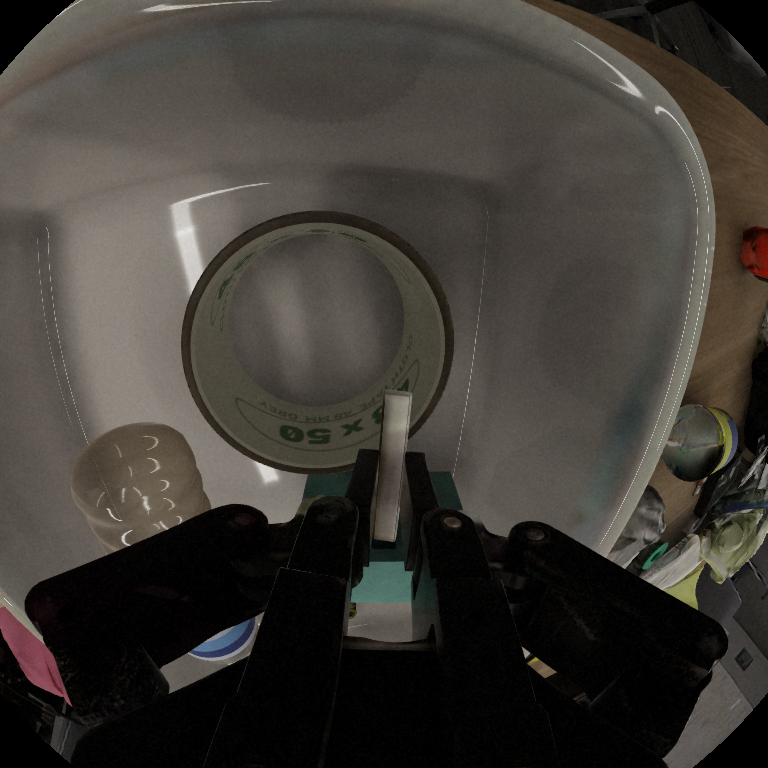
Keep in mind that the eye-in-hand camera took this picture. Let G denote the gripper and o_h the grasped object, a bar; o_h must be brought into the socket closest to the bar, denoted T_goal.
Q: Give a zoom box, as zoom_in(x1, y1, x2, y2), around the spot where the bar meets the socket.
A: zoom_in(340, 450, 440, 550)
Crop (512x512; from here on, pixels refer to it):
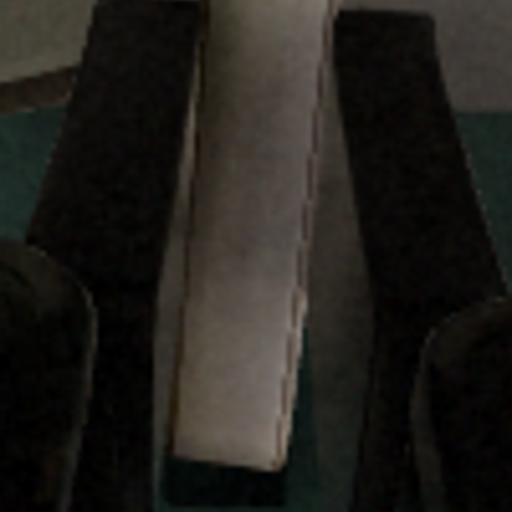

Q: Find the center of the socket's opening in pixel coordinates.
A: (227, 476)

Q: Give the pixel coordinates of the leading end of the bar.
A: (227, 447)

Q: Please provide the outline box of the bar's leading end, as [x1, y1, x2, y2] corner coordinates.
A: [163, 418, 289, 476]

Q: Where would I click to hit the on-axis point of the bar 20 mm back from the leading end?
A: (248, 236)

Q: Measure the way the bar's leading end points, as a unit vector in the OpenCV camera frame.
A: [-0.07, 0.96, 0.26]

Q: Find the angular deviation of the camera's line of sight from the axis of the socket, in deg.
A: 40°

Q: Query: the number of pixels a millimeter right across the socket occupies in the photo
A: 12.7

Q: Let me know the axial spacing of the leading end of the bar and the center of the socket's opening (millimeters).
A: 5.5 mm

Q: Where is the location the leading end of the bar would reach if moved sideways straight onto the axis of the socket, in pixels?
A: (231, 432)

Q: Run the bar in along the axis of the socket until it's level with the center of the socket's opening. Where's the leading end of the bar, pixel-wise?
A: (223, 491)

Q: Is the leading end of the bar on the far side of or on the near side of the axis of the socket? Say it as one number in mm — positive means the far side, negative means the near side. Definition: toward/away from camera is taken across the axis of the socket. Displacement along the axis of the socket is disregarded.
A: -1.6

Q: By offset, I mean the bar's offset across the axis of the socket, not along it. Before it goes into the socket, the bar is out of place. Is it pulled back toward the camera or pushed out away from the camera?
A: Pulled back

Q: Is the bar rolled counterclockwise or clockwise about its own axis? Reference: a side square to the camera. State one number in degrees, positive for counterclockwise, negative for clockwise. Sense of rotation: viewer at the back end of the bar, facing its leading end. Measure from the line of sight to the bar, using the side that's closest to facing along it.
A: -4

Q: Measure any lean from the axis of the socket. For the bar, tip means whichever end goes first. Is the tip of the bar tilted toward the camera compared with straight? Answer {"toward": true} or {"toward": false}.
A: {"toward": true}

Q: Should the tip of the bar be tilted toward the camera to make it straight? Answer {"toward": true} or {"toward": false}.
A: {"toward": false}

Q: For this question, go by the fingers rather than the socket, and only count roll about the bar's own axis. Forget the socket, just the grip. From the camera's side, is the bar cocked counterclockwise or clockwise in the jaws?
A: clockwise

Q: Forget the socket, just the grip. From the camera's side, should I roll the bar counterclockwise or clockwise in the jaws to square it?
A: counterclockwise

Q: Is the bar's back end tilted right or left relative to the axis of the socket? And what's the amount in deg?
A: Right, 1°

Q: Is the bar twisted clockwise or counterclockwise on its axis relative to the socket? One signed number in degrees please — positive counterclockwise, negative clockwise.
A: -11

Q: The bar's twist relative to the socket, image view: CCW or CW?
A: CW
